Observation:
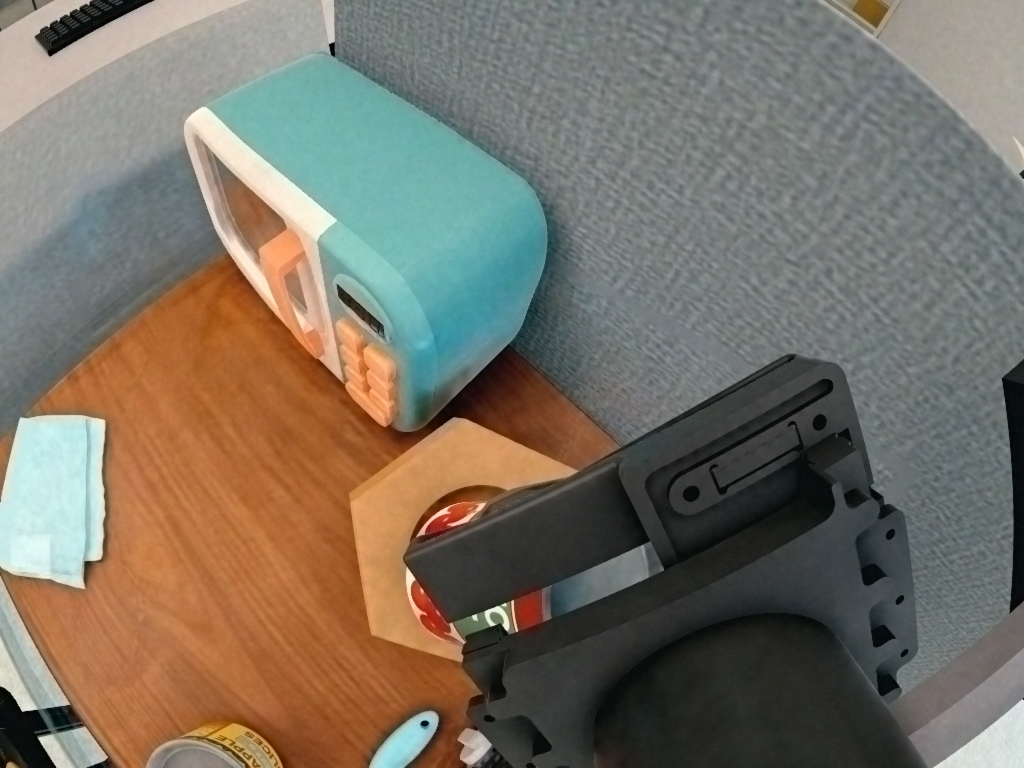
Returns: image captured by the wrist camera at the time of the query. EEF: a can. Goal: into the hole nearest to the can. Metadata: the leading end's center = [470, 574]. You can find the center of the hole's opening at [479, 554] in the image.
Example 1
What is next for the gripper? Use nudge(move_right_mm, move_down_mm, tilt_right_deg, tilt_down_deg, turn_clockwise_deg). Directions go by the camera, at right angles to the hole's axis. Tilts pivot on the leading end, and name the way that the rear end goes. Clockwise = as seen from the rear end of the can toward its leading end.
nudge(8.5, -3.8, -21, 11, 0)
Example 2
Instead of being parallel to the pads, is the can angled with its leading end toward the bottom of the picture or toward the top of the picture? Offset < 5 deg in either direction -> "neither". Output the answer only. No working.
neither
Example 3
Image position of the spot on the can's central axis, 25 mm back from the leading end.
[506, 579]
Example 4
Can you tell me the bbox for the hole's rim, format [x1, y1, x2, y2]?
[408, 485, 545, 619]
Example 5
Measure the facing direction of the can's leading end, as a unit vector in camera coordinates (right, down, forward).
[-0.64, 0.21, 0.74]
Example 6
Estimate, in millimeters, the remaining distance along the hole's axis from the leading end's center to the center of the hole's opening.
15 mm
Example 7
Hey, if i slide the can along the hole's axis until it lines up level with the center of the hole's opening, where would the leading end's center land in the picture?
[461, 564]
